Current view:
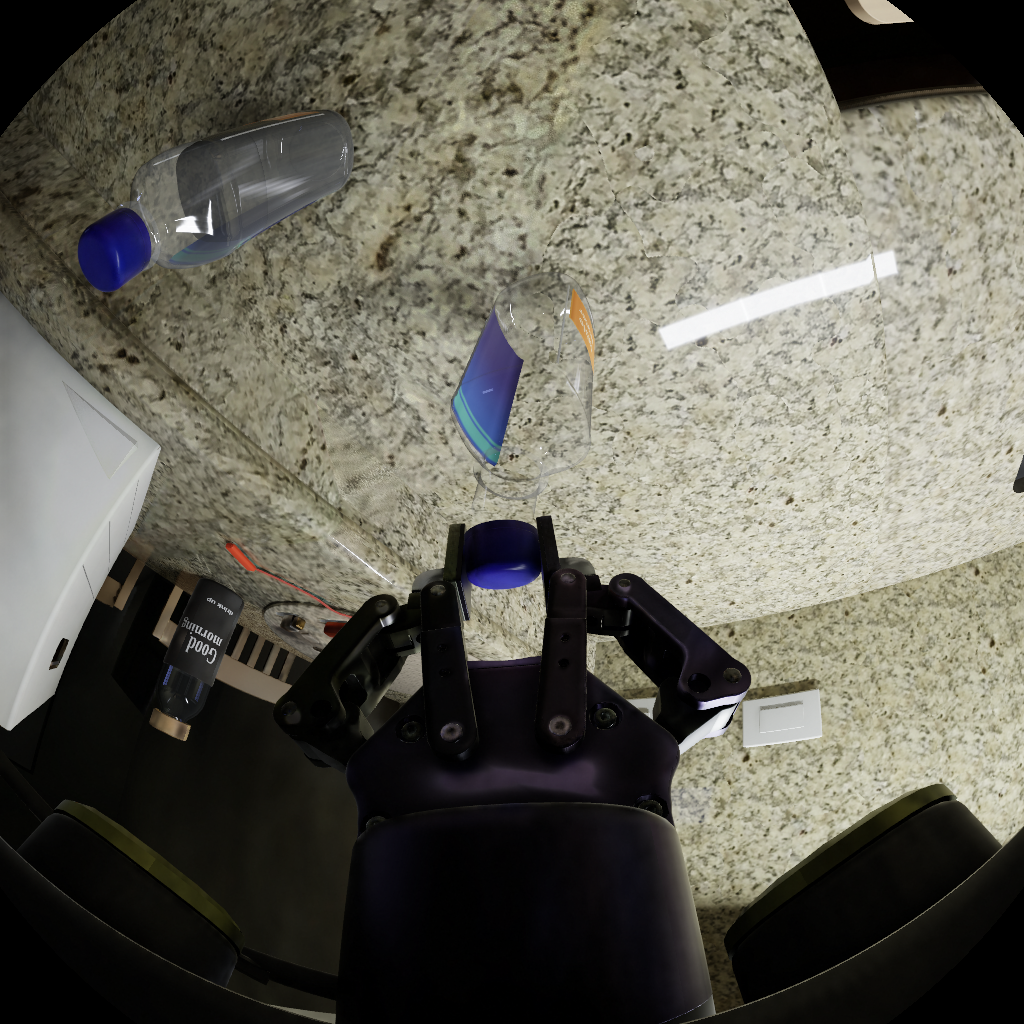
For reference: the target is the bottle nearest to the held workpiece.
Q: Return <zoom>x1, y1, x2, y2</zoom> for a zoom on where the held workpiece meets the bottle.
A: <zoom>400, 380, 620, 600</zoom>
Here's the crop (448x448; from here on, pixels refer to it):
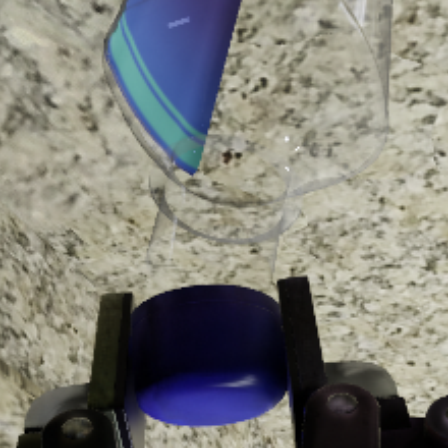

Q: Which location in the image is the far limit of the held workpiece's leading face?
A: (196, 346)

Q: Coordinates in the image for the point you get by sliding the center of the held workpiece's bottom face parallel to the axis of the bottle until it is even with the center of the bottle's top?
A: (223, 227)

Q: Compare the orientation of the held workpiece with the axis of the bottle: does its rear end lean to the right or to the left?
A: Right

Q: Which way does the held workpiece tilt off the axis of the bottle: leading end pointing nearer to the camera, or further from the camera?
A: Nearer

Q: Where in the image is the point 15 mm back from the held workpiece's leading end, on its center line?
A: (210, 387)

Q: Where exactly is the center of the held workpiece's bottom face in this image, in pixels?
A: (204, 317)

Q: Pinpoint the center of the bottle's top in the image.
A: (223, 200)

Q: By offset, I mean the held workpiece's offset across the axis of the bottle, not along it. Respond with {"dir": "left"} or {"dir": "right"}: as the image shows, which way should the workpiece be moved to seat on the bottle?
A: {"dir": "left"}

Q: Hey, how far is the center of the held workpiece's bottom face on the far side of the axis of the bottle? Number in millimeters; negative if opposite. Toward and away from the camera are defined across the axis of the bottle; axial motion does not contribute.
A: 8.8
